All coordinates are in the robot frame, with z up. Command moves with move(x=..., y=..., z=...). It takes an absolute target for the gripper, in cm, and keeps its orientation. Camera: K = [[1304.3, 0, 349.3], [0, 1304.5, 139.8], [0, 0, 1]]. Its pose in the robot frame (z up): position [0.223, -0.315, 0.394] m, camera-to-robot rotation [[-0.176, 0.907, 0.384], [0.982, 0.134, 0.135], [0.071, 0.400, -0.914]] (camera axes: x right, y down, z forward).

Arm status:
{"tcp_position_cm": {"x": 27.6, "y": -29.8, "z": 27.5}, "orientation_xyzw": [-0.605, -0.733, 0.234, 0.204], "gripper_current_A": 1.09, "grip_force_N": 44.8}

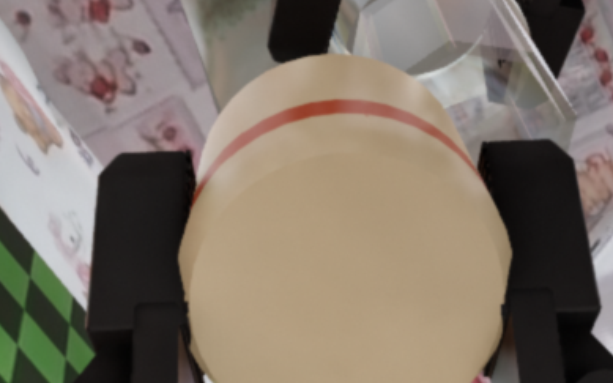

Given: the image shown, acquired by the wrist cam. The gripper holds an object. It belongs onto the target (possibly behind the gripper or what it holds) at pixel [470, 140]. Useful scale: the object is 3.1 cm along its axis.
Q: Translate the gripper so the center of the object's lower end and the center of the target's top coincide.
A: move(x=27.0, y=-28.3, z=27.2)
